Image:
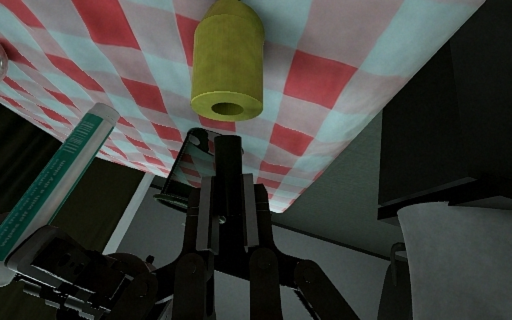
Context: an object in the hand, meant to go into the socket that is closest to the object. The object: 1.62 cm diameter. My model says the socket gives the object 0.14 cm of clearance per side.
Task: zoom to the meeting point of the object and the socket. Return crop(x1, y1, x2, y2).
crop(110, 60, 300, 250)
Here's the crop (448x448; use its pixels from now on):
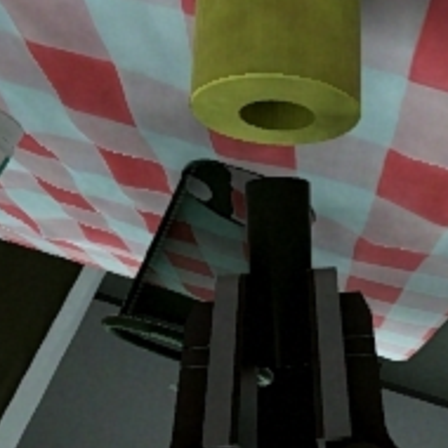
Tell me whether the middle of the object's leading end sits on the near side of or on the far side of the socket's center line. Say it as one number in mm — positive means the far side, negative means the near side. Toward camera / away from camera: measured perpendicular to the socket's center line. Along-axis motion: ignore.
0
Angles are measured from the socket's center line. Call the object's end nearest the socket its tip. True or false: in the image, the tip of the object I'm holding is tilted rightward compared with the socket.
False
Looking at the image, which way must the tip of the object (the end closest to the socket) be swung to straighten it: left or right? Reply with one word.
right
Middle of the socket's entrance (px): [277, 116]
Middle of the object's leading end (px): [277, 183]
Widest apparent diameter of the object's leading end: 67 px
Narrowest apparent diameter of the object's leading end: 13 px
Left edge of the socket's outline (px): [238, 114]
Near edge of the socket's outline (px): [277, 100]
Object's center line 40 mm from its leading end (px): [284, 348]
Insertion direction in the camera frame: [0.00, -0.99, 0.16]
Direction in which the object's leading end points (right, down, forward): [-0.05, -0.99, 0.09]
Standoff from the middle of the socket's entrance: 17 mm
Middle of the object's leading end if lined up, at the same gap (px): [275, 182]
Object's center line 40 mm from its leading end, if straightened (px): [272, 350]
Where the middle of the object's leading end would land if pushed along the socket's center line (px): [278, 117]
